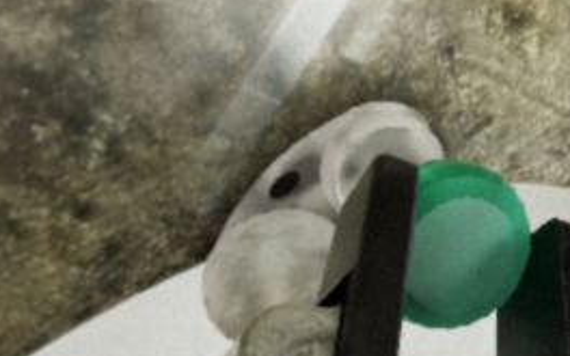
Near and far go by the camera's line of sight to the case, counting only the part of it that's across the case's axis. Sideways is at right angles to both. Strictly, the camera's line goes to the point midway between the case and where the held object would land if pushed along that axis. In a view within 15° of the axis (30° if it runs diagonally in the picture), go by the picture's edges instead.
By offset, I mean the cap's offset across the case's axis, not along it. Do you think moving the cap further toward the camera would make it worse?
No

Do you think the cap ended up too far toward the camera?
No

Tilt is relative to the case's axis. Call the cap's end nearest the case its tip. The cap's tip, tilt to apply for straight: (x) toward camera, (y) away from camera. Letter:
x

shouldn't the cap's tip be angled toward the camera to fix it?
yes
